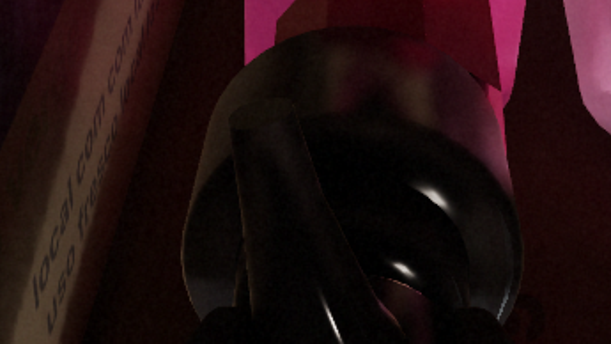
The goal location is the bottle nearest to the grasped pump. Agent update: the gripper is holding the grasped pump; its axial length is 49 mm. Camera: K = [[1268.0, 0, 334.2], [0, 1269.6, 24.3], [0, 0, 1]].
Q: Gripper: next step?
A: Tilt the grasped pump's tail end 12 deg farther from the camera, pivoting on its leading end. Move the grasped pump 4.2 mm right. Then slide it straight on.
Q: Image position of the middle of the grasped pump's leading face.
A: x=353, y=162
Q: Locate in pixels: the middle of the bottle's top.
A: x=388, y=140
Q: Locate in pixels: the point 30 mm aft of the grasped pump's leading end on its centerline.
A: x=351, y=319
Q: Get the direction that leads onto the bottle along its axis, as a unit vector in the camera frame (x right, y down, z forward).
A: [0.02, -0.58, 0.81]
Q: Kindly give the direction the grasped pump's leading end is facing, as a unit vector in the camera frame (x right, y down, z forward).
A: [0.02, -0.40, 0.92]
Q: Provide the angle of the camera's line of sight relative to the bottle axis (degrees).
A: 41 deg
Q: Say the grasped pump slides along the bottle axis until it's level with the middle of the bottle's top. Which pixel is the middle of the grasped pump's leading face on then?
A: x=354, y=141
